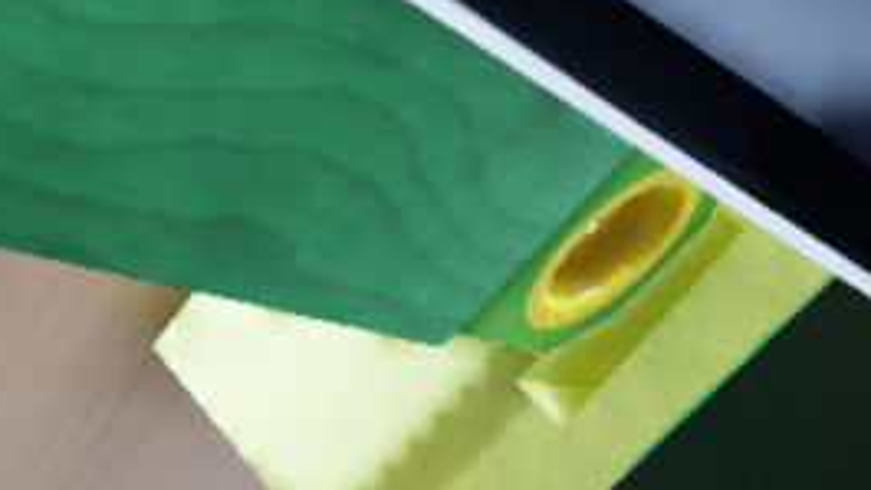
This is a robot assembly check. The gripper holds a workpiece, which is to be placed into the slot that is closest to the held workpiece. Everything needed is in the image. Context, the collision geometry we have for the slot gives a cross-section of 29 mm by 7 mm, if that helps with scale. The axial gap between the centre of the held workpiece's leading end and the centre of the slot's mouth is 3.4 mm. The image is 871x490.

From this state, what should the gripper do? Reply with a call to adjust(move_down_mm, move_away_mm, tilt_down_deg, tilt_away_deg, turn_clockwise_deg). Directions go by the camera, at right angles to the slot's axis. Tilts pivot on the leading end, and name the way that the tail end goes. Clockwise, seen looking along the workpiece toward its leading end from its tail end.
adjust(6.5, 2.0, 4, 1, -2)
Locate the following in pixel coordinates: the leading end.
(640, 248)
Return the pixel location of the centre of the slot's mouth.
(626, 308)
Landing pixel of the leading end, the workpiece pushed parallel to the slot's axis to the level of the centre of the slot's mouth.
(652, 251)
